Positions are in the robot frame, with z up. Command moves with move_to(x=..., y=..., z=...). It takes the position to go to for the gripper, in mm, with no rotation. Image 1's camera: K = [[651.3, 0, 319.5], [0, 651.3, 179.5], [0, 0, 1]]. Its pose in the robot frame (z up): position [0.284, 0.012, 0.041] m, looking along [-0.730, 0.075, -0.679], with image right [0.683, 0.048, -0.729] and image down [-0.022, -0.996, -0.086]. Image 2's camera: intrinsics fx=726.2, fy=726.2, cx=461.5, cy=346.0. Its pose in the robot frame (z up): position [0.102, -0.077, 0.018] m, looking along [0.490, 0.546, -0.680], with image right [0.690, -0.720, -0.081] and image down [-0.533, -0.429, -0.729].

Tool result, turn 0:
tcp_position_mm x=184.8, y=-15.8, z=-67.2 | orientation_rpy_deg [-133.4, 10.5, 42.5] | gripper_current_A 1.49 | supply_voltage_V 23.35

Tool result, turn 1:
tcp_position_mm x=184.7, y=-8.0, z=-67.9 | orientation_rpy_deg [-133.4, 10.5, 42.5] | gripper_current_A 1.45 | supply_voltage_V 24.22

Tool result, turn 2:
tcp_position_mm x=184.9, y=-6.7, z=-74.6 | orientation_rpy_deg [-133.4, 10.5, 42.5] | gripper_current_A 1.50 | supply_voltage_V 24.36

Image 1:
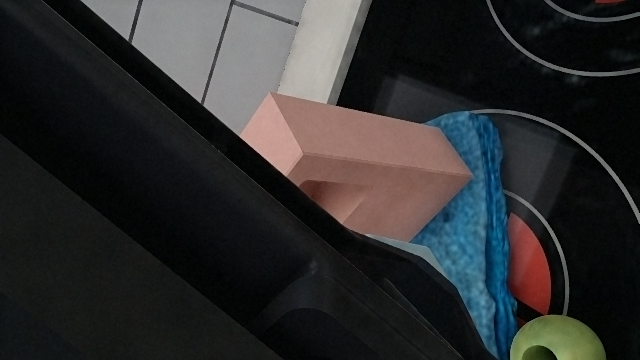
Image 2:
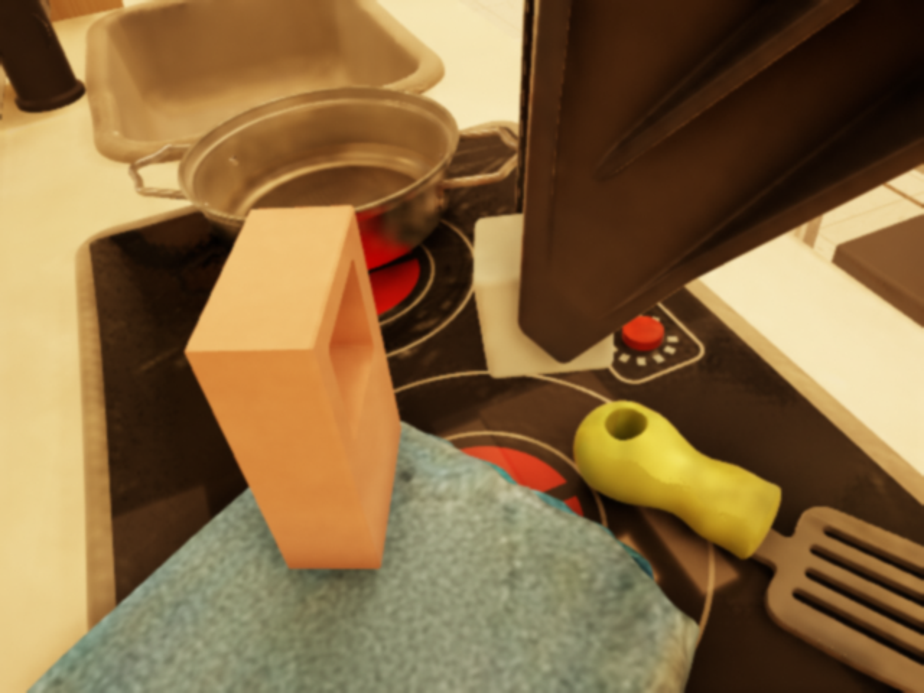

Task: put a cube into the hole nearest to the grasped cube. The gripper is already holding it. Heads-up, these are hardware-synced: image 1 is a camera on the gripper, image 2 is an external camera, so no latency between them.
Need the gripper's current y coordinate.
-6.7

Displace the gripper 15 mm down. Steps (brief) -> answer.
Now at x=184.9, y=-6.7, z=-74.6
Move by x=0.0, y=0.0, z=-15.0
x: 184.9 + 0.0 = 184.9
y: -6.7 + 0.0 = -6.7
z: -74.6 - 15.0 = -89.6
=> move_to(x=184.9, y=-6.7, z=-89.6)

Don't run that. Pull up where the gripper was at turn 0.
x=184.8, y=-15.8, z=-67.2

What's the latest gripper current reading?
1.50 A

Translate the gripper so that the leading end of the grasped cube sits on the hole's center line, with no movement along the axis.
move_to(x=177.7, y=-12.9, z=-78.9)
